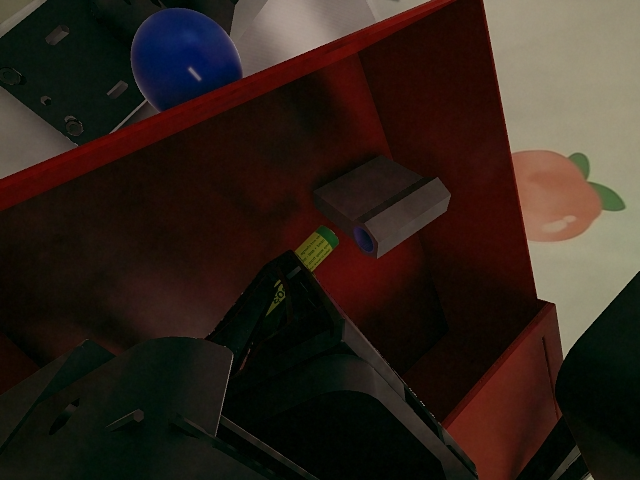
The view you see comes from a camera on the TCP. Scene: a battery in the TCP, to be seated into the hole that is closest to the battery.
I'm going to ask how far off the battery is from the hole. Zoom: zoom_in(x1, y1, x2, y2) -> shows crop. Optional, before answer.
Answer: zoom_in(290, 160, 400, 270)
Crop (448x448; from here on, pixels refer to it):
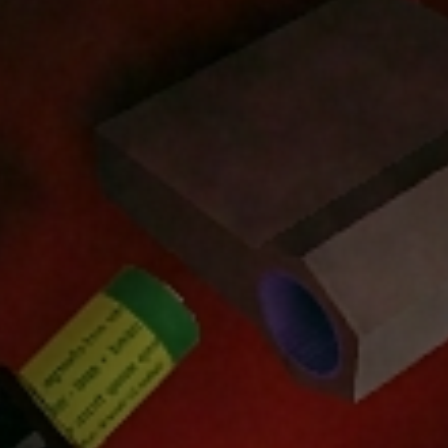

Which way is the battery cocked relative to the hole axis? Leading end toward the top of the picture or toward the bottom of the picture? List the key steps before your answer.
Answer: Leading end at (171, 293)
10 mm back along its center line: (101, 365)
If it were straight, that would be at (90, 343)
The difference has a component of 24.0 px toward the bottom of the picture
At about 10.4 px/mm, that's 24.0 / 10.4 = 2.3 mm
Its rear end leans asin(2.3 / 10) = 13° that way, so its leading end points toward the top of the picture
Answer: Up

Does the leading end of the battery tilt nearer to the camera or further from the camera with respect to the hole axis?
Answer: Nearer

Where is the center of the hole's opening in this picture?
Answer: (299, 324)

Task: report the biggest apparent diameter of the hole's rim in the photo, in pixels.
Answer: 112 px

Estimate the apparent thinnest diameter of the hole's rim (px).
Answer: 53 px

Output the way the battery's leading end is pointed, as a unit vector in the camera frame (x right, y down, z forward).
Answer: [0.68, -0.69, 0.22]

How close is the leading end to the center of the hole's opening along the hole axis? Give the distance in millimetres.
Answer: 10.0 mm

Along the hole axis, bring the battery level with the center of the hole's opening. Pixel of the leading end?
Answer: (248, 247)
